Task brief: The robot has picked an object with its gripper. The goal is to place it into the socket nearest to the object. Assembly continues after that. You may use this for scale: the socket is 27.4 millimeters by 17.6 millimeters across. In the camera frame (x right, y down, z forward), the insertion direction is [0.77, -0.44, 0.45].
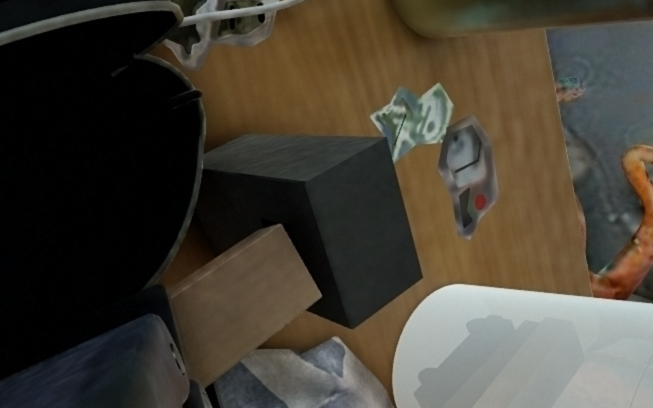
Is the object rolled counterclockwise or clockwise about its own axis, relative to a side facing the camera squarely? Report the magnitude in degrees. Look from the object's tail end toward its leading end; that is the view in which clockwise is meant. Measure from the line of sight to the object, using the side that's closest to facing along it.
13° clockwise

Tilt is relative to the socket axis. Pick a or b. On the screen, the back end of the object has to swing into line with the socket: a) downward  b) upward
b

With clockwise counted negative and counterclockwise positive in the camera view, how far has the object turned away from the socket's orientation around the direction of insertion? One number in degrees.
+16°

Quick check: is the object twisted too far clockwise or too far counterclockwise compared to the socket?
counterclockwise

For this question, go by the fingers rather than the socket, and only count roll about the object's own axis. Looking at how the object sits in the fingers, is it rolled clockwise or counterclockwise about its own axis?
counterclockwise

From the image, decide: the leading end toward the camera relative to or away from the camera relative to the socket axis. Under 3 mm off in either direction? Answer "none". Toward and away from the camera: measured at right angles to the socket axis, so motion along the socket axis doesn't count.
toward

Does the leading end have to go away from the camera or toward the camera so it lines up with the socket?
away

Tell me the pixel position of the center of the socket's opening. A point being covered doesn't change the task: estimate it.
[287, 259]

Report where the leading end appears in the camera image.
[290, 261]

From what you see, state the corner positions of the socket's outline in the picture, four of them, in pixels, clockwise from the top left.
[259, 217], [291, 225], [316, 301], [285, 289]

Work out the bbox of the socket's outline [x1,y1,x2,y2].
[259, 217, 316, 301]

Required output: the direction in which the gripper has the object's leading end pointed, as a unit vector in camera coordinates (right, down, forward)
[0.74, -0.48, 0.47]

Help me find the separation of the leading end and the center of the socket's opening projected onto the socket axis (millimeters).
6.9

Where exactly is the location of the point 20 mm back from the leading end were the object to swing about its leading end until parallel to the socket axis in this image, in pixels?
[235, 295]

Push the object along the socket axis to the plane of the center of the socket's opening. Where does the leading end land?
[307, 250]

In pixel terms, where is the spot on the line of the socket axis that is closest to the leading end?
[271, 269]
